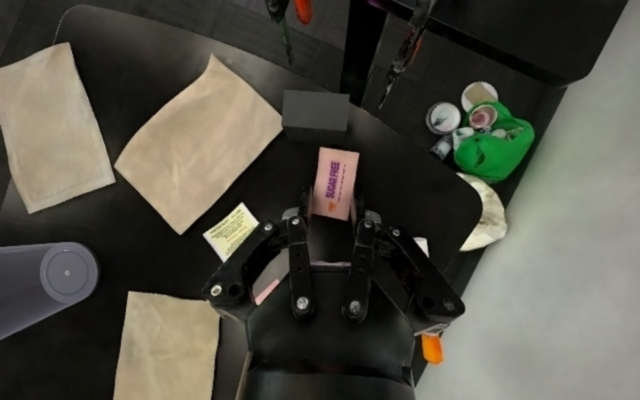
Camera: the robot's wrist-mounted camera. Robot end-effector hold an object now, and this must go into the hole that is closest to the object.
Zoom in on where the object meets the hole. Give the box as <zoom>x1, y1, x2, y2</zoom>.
<zoom>260, 90, 410, 240</zoom>
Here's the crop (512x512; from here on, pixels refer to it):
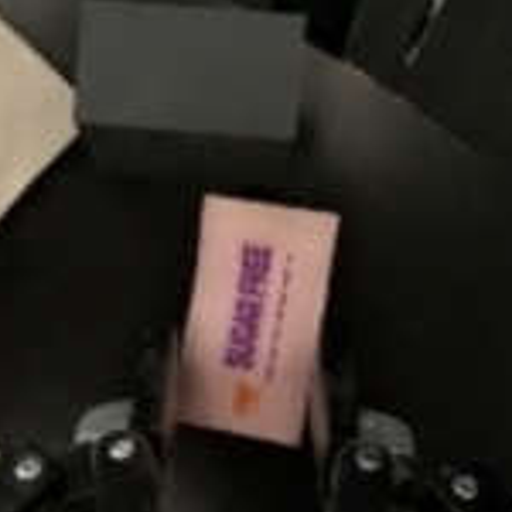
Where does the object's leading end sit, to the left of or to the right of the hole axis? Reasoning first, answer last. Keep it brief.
Leading end at (271, 204), hole at (183, 137)
Gap along the axis ≈ 13.6 mm
Pushed straight in, it lands at (276, 152)
Its miss has a component of 94.3 px to the right
Scale that way ≈ 3.87 px/mm
Offset = 94.3 / 3.87 = 24.4 mm
So: Right
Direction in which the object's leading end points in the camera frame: [0.16, -0.99, -0.02]
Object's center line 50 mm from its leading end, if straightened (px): (255, 393)
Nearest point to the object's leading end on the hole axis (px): (178, 190)
